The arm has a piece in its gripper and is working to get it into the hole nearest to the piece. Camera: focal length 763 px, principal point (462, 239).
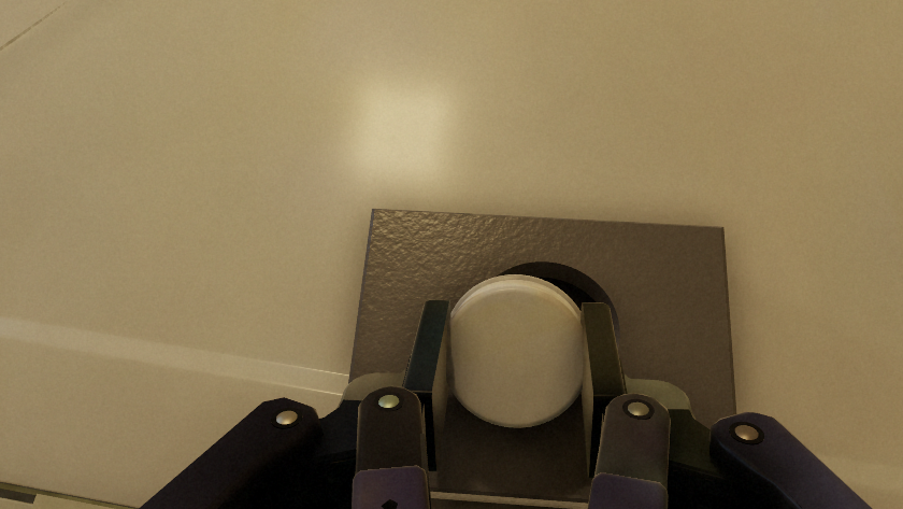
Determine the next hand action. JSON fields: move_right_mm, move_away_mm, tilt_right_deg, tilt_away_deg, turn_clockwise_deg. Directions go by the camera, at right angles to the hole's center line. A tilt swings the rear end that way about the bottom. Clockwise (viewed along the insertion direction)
{"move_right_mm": 6.7, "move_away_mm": 8.3, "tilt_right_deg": -2, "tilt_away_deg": 25, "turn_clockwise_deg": 0}
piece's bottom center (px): (516, 344)
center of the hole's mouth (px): (545, 327)
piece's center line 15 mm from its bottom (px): (515, 353)
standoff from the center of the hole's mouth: 8 mm
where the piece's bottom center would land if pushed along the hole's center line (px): (515, 352)
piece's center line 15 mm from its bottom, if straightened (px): (518, 326)
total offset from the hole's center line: 11 mm
